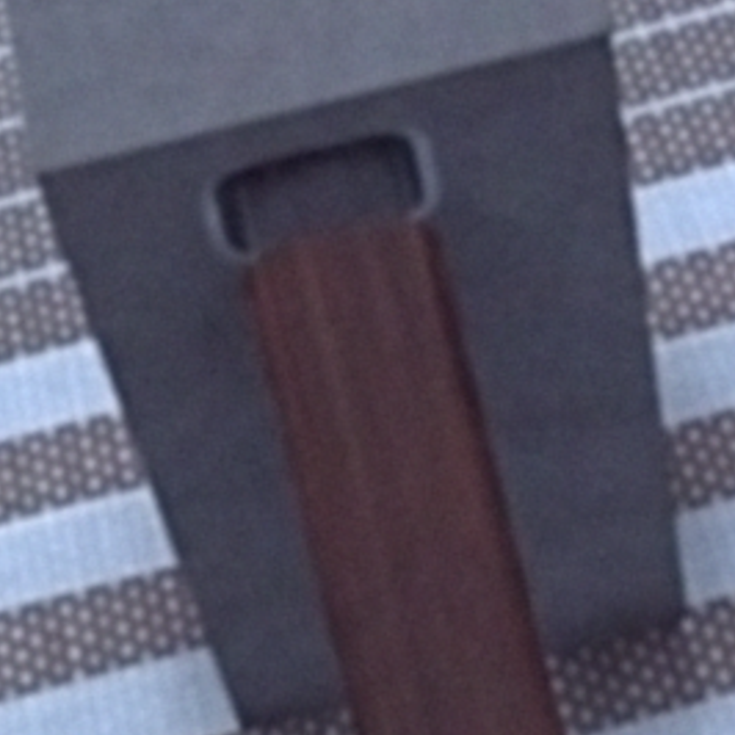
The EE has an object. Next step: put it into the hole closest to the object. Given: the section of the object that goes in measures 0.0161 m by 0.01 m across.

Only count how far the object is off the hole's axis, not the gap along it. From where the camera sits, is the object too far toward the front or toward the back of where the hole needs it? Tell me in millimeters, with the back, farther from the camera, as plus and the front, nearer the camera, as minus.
-5.1 mm
